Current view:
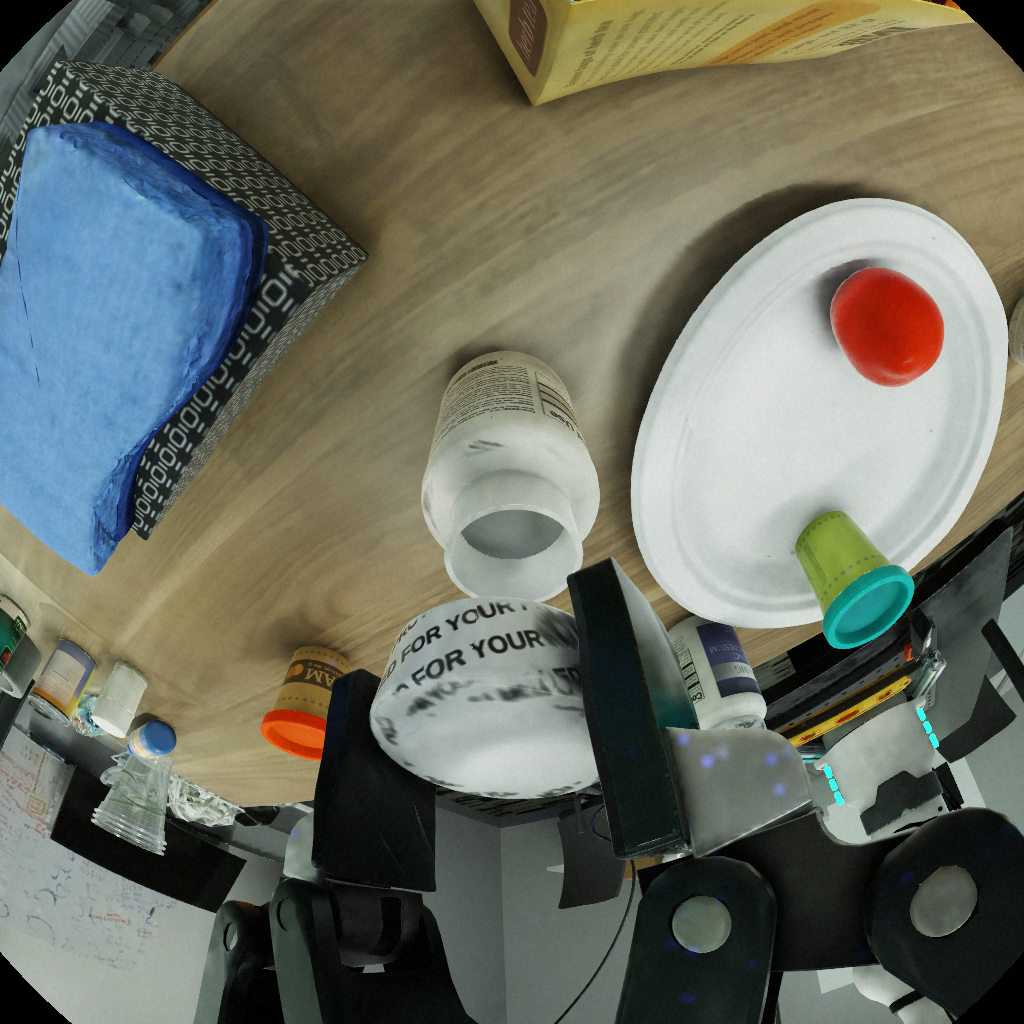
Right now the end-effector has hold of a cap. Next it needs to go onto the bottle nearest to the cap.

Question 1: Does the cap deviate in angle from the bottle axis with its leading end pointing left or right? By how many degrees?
5° right
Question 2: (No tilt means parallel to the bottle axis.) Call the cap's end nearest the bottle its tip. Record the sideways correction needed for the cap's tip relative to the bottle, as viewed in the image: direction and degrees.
Left, 5°
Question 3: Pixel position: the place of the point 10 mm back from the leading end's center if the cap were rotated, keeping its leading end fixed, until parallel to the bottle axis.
(507, 721)
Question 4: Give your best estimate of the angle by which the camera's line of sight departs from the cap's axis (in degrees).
51
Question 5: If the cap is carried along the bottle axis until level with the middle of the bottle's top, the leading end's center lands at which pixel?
(502, 554)
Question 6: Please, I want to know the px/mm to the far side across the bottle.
3.3
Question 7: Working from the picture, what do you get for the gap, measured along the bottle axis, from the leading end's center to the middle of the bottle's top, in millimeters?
30
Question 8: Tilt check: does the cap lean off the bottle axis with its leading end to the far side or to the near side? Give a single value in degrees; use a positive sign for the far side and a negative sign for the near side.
6
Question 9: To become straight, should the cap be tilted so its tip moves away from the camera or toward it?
It should be tilted so its tip moves toward the camera.
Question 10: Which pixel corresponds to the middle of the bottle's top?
(514, 561)
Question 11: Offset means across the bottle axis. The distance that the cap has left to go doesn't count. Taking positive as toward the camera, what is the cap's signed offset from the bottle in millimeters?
+2 mm
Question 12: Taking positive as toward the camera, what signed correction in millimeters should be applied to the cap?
-2 mm
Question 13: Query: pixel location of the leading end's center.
(505, 670)
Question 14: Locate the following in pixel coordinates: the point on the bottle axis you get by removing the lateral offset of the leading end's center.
(520, 676)
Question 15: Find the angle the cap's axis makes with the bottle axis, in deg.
7
